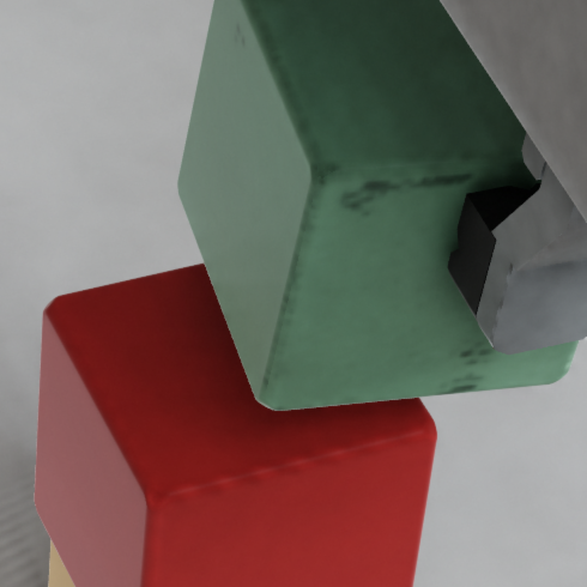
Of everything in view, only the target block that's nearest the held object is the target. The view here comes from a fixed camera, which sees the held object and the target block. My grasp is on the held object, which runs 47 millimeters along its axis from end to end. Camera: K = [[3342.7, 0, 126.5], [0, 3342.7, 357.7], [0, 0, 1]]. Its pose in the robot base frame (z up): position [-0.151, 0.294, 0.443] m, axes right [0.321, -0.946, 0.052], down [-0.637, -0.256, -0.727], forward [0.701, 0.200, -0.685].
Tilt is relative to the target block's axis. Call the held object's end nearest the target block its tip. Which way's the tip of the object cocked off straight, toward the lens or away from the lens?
Away
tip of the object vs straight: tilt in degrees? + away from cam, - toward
+2°
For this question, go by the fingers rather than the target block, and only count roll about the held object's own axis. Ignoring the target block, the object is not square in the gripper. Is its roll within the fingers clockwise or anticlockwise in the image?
Clockwise
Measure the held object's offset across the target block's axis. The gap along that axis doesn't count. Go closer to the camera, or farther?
Farther.
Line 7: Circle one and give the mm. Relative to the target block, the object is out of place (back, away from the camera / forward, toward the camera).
Forward, toward the camera, 2.5 mm
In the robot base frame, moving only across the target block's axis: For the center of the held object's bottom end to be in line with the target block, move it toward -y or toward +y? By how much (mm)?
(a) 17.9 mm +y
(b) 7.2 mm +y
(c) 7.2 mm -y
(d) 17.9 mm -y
a
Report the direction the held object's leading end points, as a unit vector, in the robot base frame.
[0.01, 0.09, -1.00]
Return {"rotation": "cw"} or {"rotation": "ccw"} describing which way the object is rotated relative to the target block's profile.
{"rotation": "cw"}
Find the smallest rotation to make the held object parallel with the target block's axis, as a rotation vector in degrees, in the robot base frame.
[-5, 1, 0]
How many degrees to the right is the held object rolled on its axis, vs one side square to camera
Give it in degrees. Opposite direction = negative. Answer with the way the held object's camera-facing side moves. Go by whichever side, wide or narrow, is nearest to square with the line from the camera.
+28
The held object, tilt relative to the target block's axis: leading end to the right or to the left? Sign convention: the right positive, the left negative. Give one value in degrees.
-5
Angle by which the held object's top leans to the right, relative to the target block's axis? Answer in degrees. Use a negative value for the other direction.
+5
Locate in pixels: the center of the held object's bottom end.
(366,286)
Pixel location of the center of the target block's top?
(238,360)
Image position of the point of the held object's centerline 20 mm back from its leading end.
(392,187)
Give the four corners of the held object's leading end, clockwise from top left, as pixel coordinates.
(172,188), (465,165), (568,387), (258,418)
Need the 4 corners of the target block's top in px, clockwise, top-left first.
(38,295), (317,231), (444,427), (151,500)
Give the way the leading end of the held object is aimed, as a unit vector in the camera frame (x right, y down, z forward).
[-0.14, 0.69, 0.71]
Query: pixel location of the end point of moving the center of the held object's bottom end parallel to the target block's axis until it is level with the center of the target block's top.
(353,384)
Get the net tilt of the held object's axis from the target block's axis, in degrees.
5 degrees
